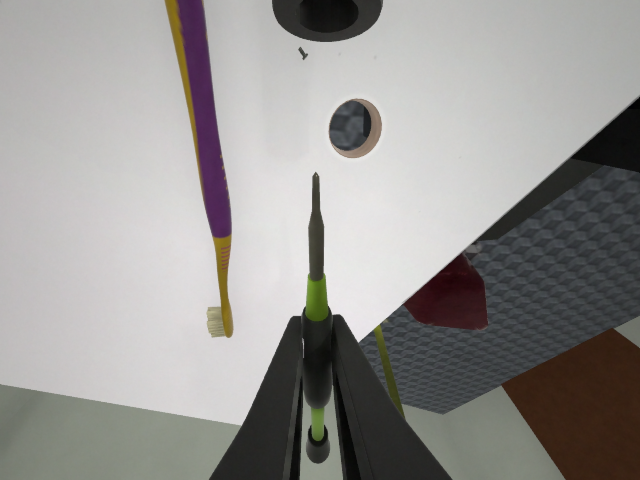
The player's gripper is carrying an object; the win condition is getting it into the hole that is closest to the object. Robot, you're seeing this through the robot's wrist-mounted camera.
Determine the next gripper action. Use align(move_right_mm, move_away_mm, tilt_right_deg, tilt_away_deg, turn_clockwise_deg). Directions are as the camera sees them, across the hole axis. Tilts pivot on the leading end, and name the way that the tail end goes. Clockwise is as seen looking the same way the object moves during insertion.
align(2.0, 4.6, 0, -10, 0)
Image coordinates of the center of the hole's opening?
[327, 15]
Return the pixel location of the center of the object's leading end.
[315, 171]
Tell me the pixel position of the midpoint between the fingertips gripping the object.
[316, 326]
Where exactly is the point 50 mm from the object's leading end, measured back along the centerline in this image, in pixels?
[317, 336]
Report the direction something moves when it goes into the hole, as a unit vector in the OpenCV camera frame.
[0.00, -0.94, -0.35]
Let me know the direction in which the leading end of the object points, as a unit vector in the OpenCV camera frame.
[0.00, -0.86, -0.51]
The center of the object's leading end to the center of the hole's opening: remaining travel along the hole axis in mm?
25.2 mm
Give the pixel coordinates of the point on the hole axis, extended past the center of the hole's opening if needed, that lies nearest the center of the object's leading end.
[325, 170]
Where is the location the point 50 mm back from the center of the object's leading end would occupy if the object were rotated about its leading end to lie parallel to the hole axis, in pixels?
[316, 363]
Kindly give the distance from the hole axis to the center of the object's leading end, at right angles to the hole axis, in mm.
5.0 mm
